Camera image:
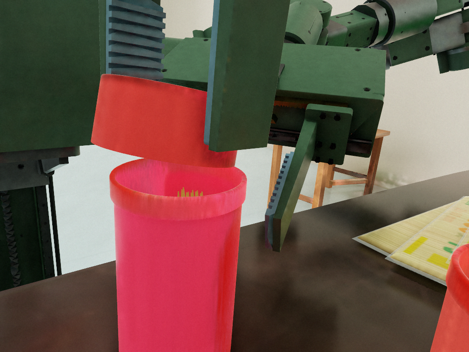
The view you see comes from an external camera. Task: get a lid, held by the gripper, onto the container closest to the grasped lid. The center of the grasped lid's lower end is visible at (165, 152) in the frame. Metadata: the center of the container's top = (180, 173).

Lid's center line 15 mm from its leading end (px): (172, 111)
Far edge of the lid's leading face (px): (165, 145)
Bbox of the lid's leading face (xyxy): [90, 138, 234, 167]
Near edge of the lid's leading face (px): (166, 162)
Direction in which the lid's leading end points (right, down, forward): [-0.19, 0.97, 0.14]
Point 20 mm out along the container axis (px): (181, 116)
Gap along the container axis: 6 mm
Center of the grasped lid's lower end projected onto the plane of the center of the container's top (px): (165, 167)

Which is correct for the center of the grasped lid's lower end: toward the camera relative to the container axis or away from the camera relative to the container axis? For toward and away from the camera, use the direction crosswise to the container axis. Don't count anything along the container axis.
Away

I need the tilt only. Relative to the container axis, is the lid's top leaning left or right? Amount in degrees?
Right, 8.4°

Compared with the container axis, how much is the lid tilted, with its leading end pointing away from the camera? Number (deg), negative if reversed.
-8.5

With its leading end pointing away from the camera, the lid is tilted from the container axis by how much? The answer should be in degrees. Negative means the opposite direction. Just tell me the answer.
-8.5
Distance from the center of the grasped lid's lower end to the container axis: 8 mm
